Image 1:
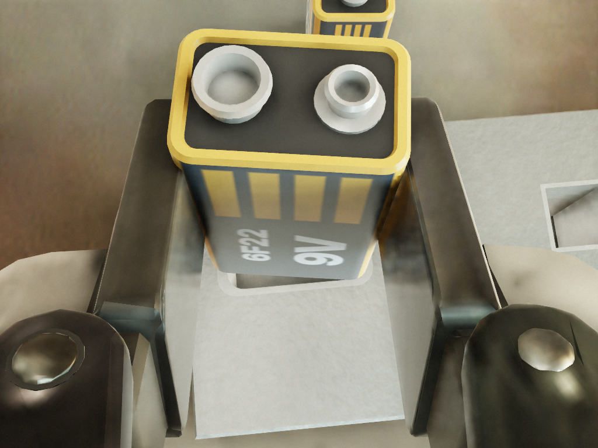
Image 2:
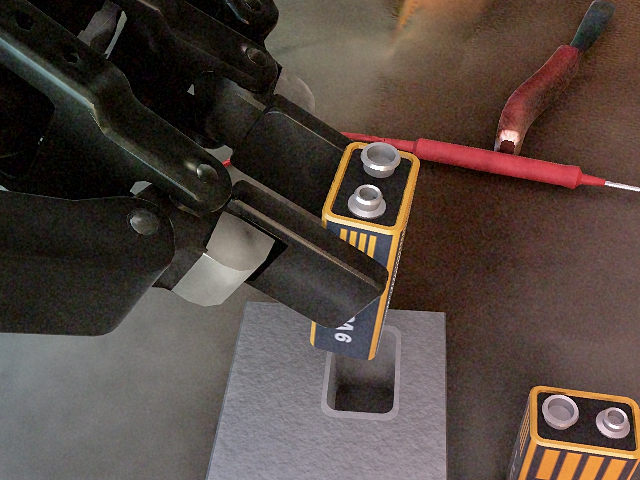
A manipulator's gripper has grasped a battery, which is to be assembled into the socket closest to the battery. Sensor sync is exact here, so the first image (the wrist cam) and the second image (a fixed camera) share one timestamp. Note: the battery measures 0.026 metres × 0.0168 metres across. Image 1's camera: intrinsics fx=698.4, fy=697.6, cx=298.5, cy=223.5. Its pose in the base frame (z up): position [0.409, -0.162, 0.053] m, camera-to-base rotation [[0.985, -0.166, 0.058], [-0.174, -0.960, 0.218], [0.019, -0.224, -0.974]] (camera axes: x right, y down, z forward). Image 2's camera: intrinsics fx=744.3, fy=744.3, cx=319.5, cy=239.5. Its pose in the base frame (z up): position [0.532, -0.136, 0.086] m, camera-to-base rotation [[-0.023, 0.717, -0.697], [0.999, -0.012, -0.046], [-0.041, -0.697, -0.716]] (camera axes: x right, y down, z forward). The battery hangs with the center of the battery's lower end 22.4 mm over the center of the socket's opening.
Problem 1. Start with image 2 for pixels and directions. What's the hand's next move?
Tilt the battery's top 6.2° left, pivoting on its lower end. Twist it 8.6° counterclockwise, as seen from its top. Move the battery 0.0026 m right and 0.0009 m to the near side. Then slide it straight in.
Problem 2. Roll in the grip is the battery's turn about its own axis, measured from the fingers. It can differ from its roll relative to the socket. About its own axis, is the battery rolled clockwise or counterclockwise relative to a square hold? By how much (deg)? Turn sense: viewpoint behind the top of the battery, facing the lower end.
Clockwise, 3.9°
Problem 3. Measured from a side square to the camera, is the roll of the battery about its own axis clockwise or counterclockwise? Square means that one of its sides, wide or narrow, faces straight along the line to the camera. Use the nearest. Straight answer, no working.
Clockwise
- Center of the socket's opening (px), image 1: (292, 240)
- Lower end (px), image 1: (291, 229)
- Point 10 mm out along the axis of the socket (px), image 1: (293, 229)
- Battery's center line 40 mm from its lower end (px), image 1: (291, 117)
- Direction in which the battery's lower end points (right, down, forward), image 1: [-0.01, 0.33, 0.94]
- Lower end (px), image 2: (352, 315)
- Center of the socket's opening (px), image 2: (362, 368)
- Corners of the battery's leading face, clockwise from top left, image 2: (332, 270), (394, 285), (374, 364), (306, 347)
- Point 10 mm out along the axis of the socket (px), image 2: (362, 347)
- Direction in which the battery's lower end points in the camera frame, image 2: [-0.07, 0.69, 0.72]
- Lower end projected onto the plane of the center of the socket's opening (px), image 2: (353, 366)
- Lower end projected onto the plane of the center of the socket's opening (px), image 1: (290, 253)
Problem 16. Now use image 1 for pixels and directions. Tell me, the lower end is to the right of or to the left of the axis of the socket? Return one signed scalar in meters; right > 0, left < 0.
-0.0005
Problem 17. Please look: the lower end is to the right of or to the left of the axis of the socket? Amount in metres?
Left, 0.0005 m
